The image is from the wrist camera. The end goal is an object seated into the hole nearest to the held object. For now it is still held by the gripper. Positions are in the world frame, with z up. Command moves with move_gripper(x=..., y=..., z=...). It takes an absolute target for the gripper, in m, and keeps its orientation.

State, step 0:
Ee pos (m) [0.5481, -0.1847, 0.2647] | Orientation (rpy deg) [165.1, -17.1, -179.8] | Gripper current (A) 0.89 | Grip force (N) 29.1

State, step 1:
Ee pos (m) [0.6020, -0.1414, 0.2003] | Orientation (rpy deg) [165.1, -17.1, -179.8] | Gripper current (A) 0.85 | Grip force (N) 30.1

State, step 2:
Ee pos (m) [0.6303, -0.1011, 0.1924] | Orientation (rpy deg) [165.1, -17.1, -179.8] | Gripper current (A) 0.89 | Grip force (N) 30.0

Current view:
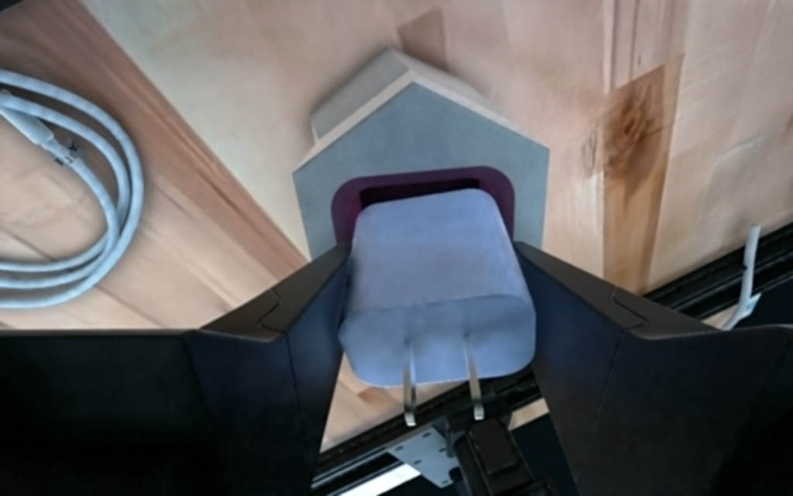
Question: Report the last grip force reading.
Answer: 30.0 N

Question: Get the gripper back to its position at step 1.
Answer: move_gripper(x=0.6020, y=-0.1414, z=0.2003)
